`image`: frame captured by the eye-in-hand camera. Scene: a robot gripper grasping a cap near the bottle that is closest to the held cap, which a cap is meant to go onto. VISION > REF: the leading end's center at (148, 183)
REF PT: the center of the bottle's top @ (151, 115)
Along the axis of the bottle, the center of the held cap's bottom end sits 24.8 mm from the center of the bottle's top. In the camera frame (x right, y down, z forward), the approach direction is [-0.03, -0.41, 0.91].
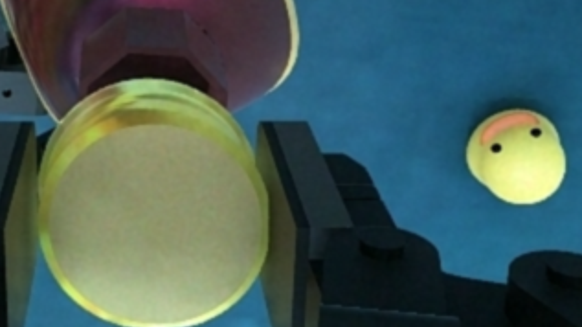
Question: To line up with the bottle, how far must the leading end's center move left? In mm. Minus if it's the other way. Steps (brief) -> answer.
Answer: Leading end at (148, 183), bottle at (151, 115)
Gap along the axis ≈ 24.8 mm
Pushed straight on, it lands at (145, 112)
Its miss has a component of 5.9 px left
Scale that way ≈ 5.76 px/mm
Offset = 5.9 / 5.76 = 1.0 mm
=> -1.0

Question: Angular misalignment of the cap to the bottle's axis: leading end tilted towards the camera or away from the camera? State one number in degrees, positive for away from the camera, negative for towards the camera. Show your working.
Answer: Leading end at (148, 183)
20 mm back along its center line: (151, 219)
If it were straight, that would be at (151, 256)
The difference has a component of 33.4 px towards the camera
At about 6.27 px/mm, that's 33.4 / 6.27 = 5.3 mm
Its back end leans asin(5.3 / 20) = 15° that way, so its leading end points away from the camera
=> 15
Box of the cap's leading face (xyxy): [39, 78, 256, 285]
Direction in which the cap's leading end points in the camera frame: [-0.03, -0.15, 0.99]
